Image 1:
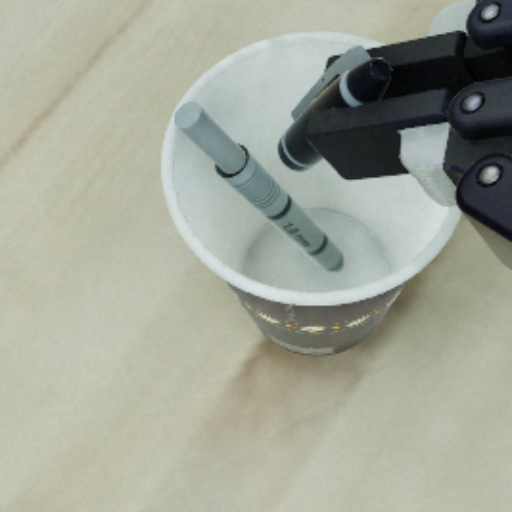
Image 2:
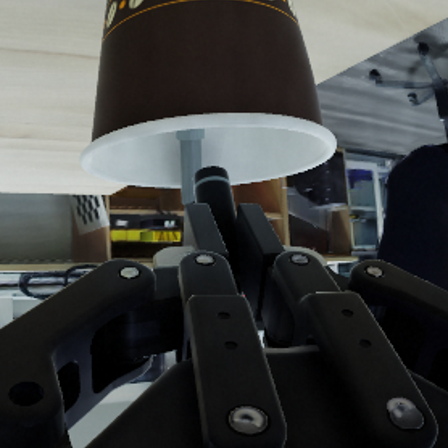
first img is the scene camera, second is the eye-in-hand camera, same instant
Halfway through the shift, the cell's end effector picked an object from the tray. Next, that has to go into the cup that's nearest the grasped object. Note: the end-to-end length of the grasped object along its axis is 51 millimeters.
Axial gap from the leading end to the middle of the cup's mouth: 3.8 mm
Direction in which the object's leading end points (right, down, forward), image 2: [-0.03, -0.86, 0.51]
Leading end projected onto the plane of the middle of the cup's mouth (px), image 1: (298, 157)
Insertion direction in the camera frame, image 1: [0.04, 0.33, 0.94]
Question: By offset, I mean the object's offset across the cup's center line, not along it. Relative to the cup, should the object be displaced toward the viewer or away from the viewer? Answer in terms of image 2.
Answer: Toward the viewer
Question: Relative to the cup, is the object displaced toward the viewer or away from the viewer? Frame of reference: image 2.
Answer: Away from the viewer
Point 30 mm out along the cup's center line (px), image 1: (312, 100)
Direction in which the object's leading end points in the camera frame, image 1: [-0.36, 0.22, 0.91]
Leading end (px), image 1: (298, 151)
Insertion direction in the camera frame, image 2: [-0.04, -0.99, 0.12]
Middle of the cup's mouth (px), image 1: (313, 157)
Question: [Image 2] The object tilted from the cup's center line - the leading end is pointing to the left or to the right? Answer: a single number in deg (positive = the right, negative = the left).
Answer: -4
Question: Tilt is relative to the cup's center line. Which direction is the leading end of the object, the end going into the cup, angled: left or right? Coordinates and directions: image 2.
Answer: left
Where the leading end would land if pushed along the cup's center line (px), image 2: (209, 165)
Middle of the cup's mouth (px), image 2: (209, 163)
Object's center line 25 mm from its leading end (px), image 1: (334, 115)
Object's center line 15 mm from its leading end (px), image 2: (215, 212)
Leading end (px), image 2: (210, 176)
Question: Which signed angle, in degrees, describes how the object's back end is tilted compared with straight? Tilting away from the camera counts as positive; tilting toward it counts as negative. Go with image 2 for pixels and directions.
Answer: -24°
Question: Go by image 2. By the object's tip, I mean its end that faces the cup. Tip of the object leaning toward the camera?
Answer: No
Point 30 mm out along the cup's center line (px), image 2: (214, 250)
